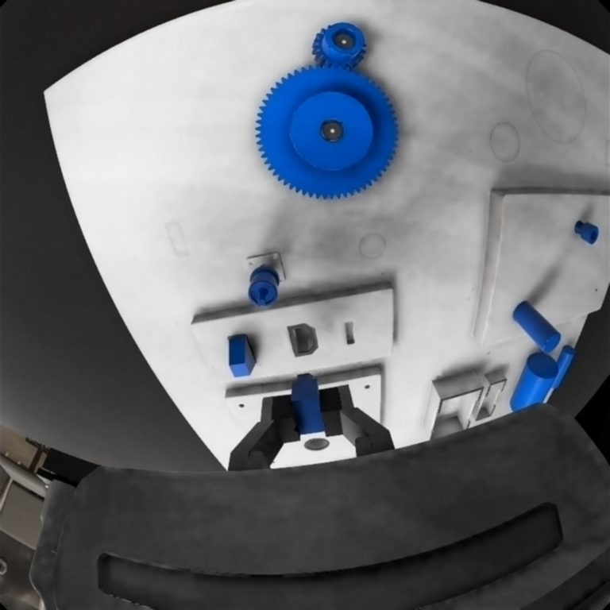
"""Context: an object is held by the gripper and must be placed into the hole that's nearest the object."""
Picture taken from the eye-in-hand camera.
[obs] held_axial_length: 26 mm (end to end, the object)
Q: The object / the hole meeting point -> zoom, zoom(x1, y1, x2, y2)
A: zoom(230, 300, 380, 450)
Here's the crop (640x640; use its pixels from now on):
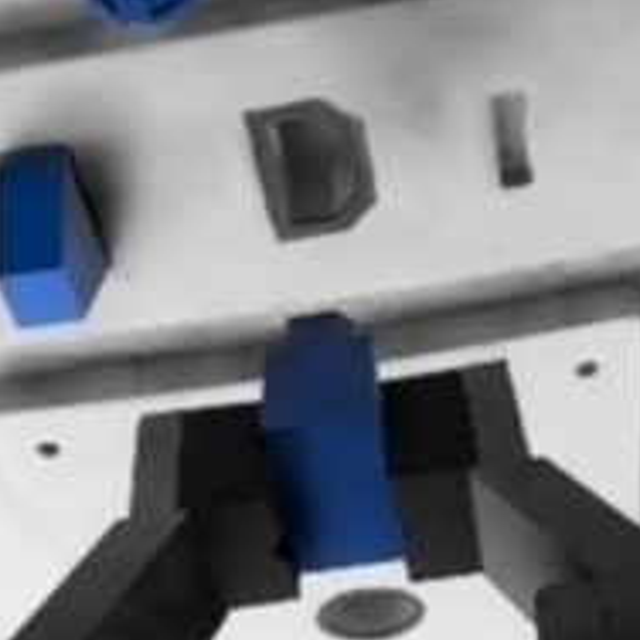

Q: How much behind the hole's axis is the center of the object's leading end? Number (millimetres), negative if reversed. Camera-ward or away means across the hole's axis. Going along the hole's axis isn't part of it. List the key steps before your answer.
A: Leading end at (331, 367), hole at (314, 171)
Gap along the axis ≈ 27.4 mm
Pushed straight in, it lands at (319, 223)
Its miss has a component of 51.7 px away from the viewer
Scale that way ≈ 5.48 px/mm
Offset = 51.7 / 5.48 = 9.4 mm
So: 9.4

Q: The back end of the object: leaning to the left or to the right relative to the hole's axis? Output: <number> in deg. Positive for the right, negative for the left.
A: -1

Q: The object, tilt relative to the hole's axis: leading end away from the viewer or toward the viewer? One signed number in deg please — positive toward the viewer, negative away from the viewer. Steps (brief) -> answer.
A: If it were straight, the object would be seen about 48° from end-on
It's seen about 33° from end-on
Its back end leans 48 - 33 = 15° toward the viewer, so its leading end points away from the viewer
So: -15
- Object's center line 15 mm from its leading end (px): (334, 438)
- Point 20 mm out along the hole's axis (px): (323, 273)
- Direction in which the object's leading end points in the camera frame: [-0.02, -0.30, 0.95]
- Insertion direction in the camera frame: [-0.06, -0.53, 0.85]
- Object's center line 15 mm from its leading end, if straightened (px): (339, 461)
